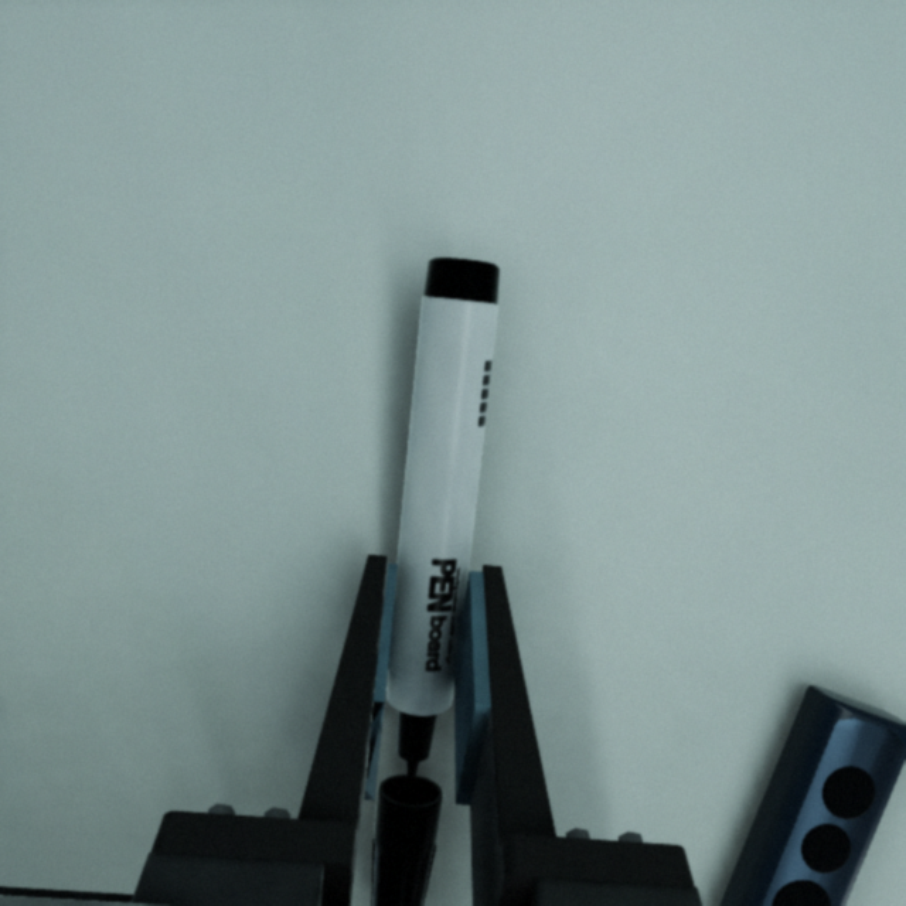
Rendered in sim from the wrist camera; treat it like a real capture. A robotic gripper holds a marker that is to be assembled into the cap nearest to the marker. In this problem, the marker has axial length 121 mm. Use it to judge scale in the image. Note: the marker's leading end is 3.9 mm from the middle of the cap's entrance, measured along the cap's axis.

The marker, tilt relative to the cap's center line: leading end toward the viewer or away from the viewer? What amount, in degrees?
Away, 7°

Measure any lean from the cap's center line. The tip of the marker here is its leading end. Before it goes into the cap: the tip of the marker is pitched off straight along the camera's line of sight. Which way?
Away from the lens

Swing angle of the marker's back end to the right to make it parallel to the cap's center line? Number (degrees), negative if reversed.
1

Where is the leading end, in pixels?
(411, 774)

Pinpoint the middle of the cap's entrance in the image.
(410, 790)

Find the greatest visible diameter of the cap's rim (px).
55 px

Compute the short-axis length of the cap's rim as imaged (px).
28 px

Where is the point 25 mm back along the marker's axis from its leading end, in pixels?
(421, 678)

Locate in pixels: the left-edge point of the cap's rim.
(383, 787)

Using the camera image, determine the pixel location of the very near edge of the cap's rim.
(409, 804)

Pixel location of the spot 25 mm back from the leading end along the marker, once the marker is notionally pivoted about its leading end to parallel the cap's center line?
(423, 673)
